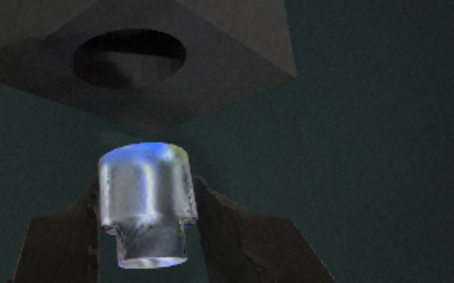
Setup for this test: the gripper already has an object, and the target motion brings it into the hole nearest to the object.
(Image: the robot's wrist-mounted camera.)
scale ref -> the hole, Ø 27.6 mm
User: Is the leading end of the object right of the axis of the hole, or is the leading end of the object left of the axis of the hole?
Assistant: Right

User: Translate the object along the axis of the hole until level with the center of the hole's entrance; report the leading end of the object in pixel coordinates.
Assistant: (135, 80)

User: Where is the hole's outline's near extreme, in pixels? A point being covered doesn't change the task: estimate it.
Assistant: (125, 28)

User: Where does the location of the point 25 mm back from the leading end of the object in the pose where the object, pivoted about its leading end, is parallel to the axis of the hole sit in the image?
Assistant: (151, 258)

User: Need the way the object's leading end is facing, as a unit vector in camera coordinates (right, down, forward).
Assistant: [-0.08, -0.95, 0.31]

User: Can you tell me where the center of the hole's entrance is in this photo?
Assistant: (128, 62)

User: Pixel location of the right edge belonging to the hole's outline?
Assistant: (187, 56)

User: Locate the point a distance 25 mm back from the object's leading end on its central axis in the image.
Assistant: (152, 257)

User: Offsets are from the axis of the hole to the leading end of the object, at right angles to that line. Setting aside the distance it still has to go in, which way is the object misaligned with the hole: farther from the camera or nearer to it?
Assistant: Farther

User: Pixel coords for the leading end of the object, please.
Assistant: (142, 157)

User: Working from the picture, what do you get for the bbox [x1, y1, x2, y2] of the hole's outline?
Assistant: [70, 28, 186, 89]

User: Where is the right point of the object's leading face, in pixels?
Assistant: (187, 152)

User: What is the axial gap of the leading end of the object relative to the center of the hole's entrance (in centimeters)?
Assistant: 2.10 cm
